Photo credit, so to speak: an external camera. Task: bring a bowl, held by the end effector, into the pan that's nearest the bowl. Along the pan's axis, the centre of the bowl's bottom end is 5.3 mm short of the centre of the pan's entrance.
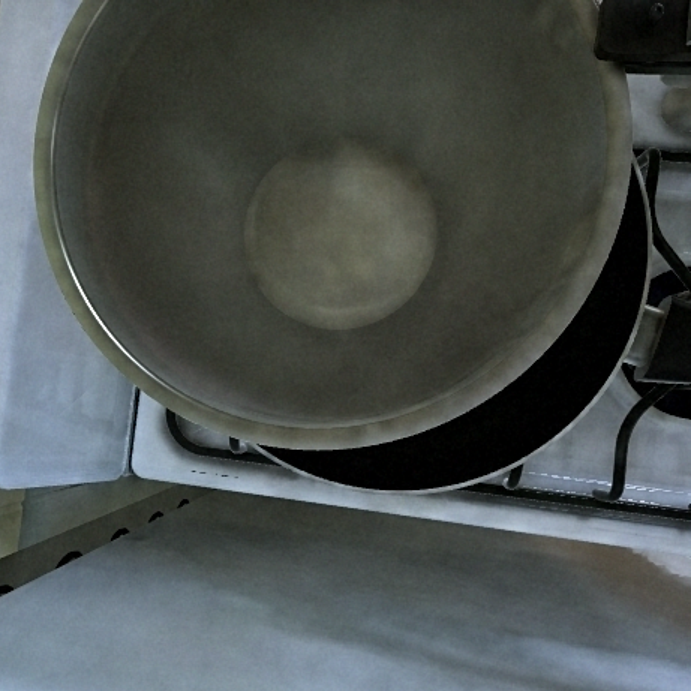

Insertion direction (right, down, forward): [0.11, 0.03, 0.99]

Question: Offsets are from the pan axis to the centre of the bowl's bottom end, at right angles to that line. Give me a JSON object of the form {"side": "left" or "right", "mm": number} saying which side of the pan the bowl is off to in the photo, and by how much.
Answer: {"side": "left", "mm": 30}

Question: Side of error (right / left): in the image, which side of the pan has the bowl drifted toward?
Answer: Left

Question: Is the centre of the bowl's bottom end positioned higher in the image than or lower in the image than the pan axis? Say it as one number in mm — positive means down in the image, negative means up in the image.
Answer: -8
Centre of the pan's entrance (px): (394, 249)
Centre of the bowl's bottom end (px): (339, 233)
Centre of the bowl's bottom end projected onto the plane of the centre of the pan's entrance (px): (339, 236)
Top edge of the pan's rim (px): (393, 13)
